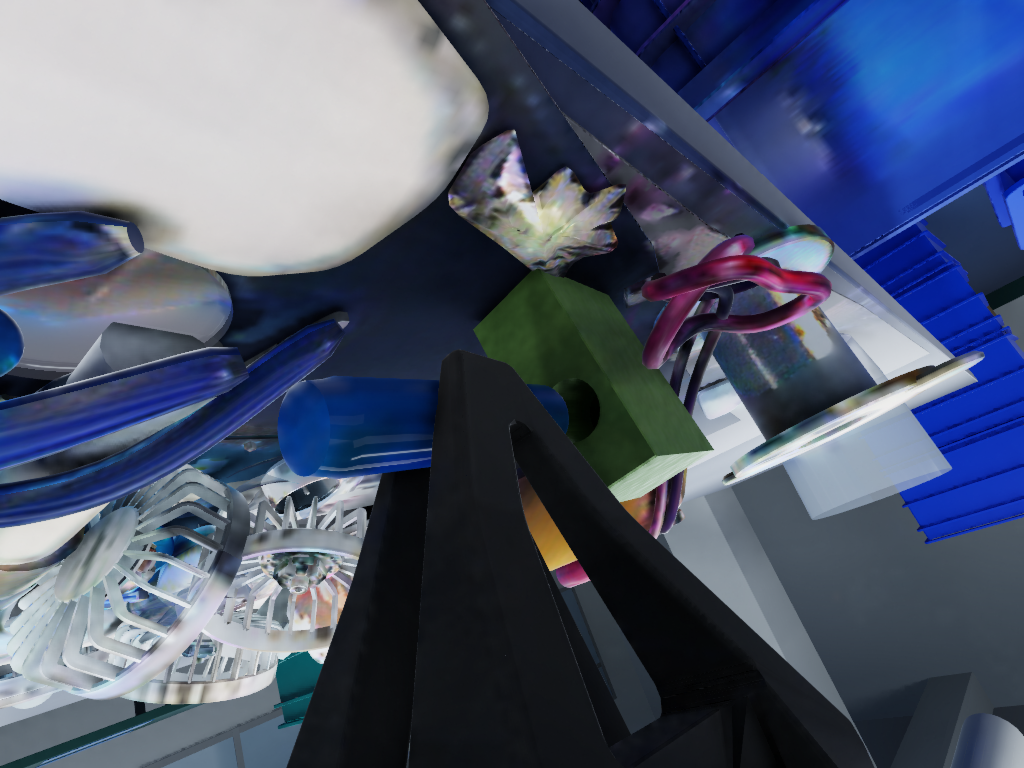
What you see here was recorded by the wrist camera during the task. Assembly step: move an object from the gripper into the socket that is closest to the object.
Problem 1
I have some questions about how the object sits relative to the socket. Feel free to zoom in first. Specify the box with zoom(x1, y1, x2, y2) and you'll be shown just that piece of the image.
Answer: zoom(340, 260, 660, 580)
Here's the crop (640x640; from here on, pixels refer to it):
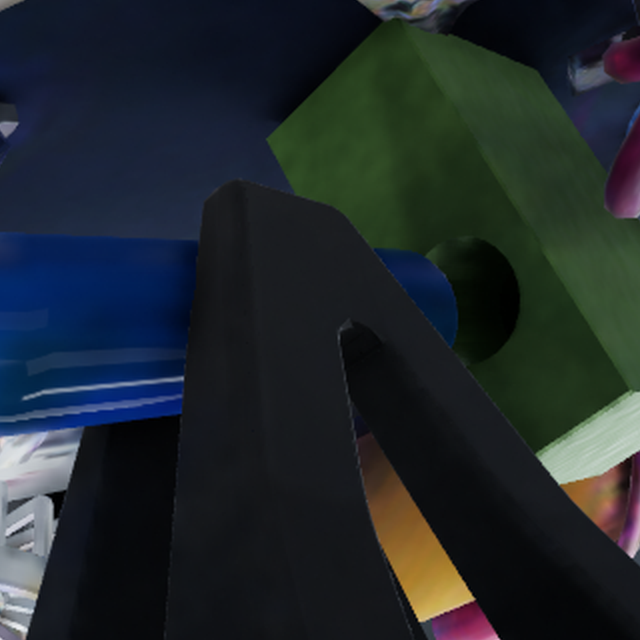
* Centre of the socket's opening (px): (462,300)
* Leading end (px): (408,316)
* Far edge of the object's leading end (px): (356,313)
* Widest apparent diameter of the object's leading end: 130 px
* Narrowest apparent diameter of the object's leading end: 107 px
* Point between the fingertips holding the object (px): (227,246)
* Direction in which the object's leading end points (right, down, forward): [0.62, 0.02, 0.79]
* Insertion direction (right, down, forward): [0.61, 0.07, 0.79]
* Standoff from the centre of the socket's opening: 12.5 mm
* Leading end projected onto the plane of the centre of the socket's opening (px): (468,317)
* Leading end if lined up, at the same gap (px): (402,297)
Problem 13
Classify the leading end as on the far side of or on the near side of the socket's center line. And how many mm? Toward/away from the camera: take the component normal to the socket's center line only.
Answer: Near side, 0.9 mm
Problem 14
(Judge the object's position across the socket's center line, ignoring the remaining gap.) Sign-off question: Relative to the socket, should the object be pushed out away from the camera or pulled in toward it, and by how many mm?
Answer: Out away from the camera, 0.9 mm
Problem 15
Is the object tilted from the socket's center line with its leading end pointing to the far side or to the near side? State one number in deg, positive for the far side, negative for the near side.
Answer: -1
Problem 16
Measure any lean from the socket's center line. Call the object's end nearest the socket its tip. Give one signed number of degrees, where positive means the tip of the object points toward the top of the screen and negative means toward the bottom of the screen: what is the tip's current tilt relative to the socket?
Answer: 2
